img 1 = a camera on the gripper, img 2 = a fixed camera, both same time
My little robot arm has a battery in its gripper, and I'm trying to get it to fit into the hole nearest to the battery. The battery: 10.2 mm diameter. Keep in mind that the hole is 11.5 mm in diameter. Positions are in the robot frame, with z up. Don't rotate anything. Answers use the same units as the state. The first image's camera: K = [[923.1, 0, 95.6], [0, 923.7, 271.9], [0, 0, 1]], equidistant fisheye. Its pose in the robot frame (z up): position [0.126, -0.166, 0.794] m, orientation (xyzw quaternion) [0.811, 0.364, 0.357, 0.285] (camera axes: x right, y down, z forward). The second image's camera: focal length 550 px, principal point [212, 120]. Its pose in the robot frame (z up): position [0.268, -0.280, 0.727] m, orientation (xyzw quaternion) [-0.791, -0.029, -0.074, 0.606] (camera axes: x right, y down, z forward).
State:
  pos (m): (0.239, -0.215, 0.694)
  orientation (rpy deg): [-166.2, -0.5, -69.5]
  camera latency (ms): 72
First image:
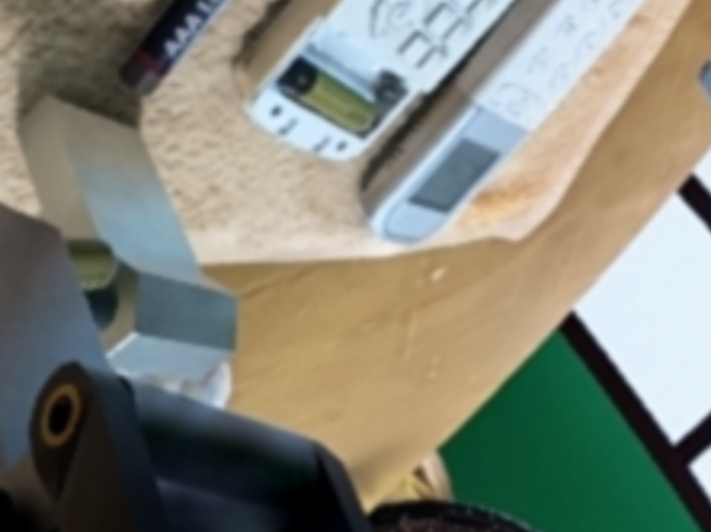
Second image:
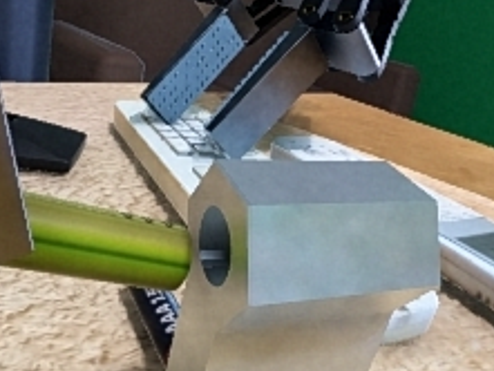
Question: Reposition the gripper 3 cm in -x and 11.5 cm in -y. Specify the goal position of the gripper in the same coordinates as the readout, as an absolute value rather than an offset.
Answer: (0.209, -0.330, 0.694)

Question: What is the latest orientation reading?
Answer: [-166.2, -0.5, -69.5]

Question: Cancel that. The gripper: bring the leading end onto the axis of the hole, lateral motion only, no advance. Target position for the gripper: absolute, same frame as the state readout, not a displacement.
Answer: (0.241, -0.221, 0.700)
